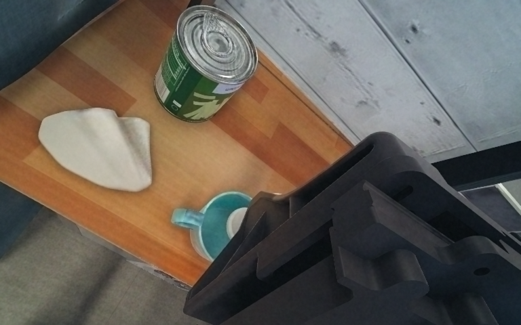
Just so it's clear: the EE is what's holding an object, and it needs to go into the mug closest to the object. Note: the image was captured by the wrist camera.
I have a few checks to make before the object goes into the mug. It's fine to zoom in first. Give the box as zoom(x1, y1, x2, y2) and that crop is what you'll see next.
zoom(180, 170, 330, 320)
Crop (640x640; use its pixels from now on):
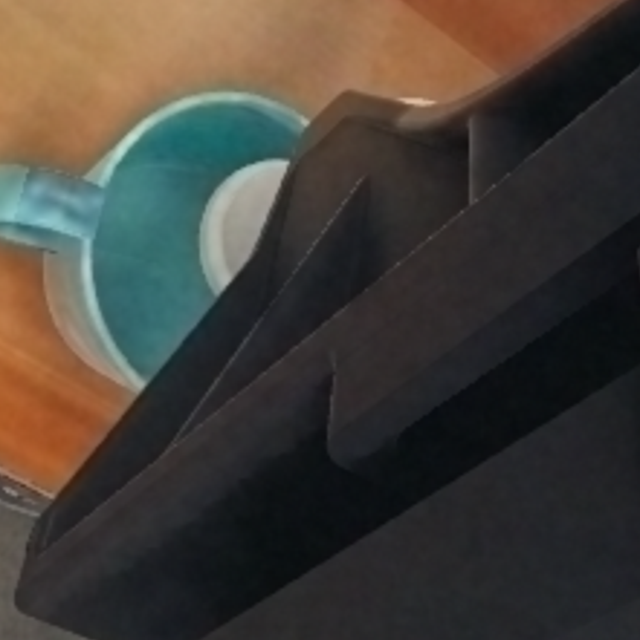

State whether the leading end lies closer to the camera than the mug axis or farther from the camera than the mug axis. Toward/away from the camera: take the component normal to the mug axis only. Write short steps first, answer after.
Leading end at (272, 244), mug at (239, 250)
Gap along the axis ≈ 3.5 mm
Pushed straight in, it lands at (263, 246)
Its miss has a component of 24.9 px farther from the camera
Scale that way ≈ 4.87 px/mm
Offset = 24.9 / 4.87 = 5.1 mm
=> Farther

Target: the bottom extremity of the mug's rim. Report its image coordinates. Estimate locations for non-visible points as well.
(260, 410)

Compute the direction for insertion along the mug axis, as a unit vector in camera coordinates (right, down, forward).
[-0.53, 0.27, 0.80]

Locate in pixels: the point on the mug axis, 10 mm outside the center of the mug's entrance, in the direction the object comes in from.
(265, 246)

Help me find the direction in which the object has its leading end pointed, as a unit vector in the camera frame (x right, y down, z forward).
[-0.49, 0.33, 0.80]

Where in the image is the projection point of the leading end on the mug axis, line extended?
(248, 249)
